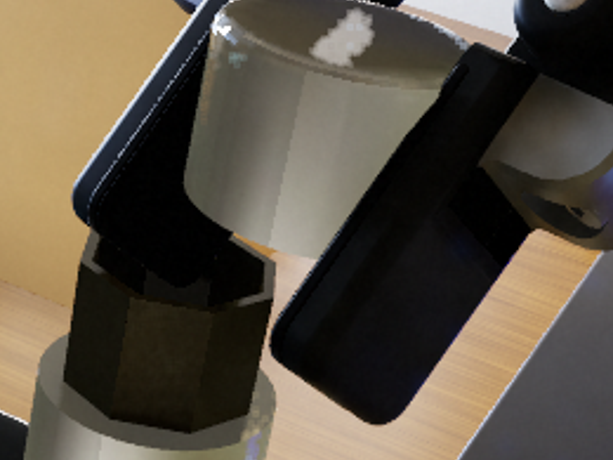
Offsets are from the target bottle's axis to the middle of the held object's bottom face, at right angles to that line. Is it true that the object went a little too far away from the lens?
No
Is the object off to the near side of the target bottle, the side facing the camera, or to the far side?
near
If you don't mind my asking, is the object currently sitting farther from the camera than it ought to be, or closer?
closer
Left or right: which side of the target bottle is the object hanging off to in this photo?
right
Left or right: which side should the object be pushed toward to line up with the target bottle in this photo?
left
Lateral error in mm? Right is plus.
14 mm
